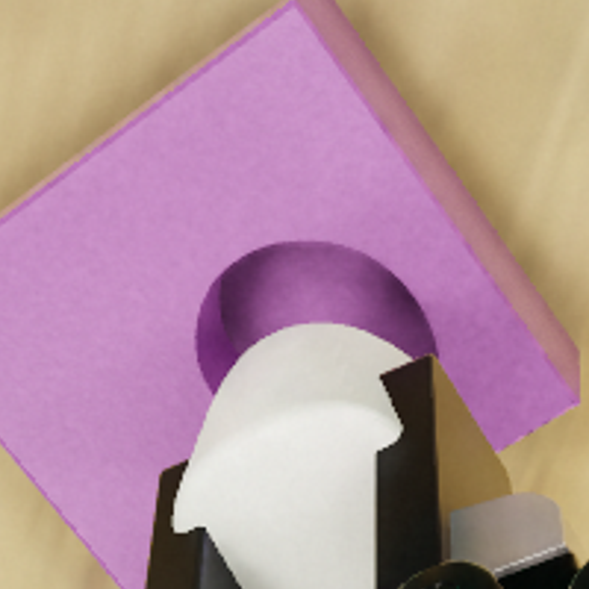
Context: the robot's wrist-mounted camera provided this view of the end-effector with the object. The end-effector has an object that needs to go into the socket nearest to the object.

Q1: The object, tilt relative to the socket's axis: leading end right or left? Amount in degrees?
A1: 0°

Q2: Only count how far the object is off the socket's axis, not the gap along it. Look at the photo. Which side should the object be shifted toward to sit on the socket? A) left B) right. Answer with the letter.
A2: A

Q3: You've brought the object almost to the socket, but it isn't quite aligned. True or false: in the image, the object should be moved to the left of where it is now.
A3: True

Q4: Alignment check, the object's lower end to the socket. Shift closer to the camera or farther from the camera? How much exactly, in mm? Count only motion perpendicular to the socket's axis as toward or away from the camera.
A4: 2.1 mm closer

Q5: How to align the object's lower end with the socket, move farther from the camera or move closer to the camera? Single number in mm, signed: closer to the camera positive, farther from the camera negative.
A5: 2.1

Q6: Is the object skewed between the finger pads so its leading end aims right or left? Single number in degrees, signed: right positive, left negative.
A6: -1

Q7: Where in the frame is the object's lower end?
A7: (340, 421)

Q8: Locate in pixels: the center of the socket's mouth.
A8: (317, 350)

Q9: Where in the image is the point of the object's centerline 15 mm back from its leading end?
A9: (323, 471)

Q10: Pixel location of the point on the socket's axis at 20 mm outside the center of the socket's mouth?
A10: (296, 407)

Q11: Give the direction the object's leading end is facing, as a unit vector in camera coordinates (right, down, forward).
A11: [0.14, -0.43, 0.89]

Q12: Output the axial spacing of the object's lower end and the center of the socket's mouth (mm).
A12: 14.8

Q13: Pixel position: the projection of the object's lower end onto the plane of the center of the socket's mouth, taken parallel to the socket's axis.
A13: (353, 378)

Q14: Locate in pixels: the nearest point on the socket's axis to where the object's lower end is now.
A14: (302, 391)
